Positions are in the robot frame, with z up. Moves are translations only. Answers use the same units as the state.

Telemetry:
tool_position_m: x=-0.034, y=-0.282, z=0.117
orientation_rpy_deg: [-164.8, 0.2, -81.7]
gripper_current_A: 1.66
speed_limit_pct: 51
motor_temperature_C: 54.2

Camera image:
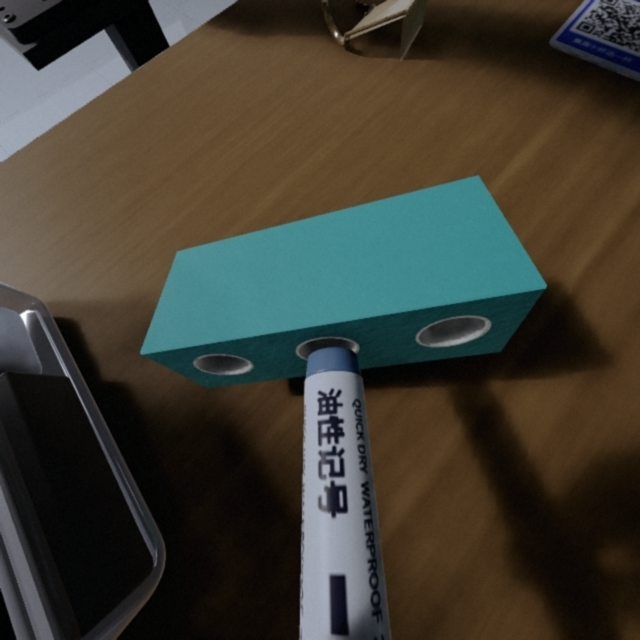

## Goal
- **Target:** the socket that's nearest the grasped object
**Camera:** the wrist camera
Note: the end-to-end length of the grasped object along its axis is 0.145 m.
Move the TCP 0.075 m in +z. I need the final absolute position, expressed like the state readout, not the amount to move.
x=-0.034, y=-0.282, z=0.192
